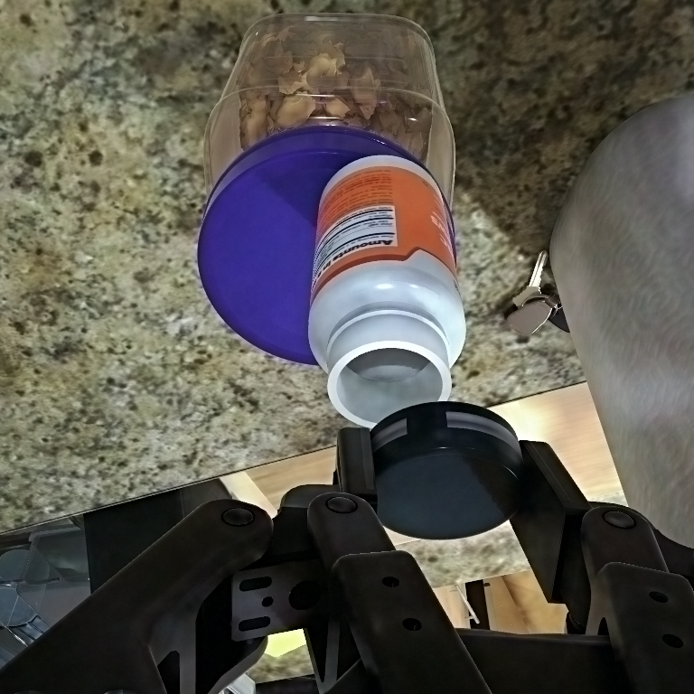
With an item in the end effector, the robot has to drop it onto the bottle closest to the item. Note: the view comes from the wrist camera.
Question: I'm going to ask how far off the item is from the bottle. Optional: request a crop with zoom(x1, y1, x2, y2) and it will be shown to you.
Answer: zoom(170, 180, 580, 590)
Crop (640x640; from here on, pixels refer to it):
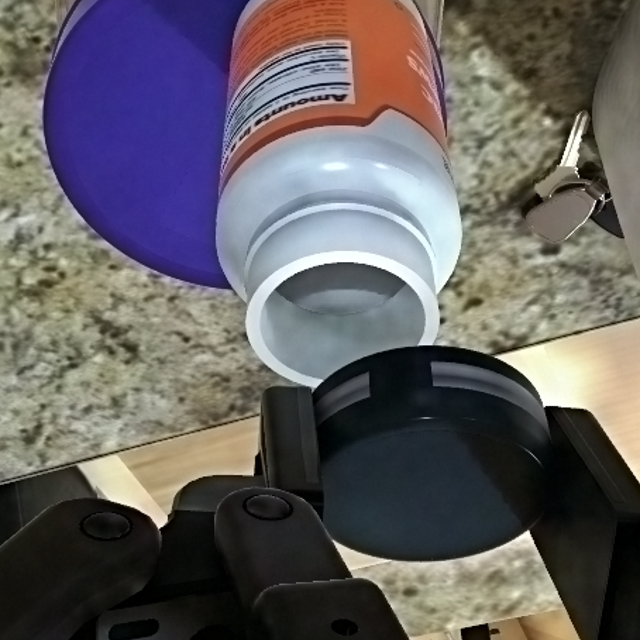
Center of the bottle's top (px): [342, 324]
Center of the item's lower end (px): [420, 424]
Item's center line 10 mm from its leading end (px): [426, 477]
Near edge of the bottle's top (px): [334, 250]
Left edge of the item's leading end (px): [300, 431]
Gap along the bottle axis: 31.2 mm
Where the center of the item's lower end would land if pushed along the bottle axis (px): [405, 292]
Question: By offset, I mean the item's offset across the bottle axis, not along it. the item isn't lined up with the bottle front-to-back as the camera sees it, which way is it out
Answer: forward, toward the camera
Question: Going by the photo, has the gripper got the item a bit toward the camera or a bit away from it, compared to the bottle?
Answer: A bit toward the camera, 7.0 mm.
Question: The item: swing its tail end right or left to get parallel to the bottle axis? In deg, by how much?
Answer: 0°
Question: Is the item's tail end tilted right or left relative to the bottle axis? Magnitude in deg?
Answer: 0°
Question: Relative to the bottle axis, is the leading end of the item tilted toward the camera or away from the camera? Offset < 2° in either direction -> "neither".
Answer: Toward
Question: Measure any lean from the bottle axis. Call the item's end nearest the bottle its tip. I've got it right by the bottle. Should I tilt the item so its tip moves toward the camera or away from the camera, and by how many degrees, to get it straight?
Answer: Tip away from the camera, 3°
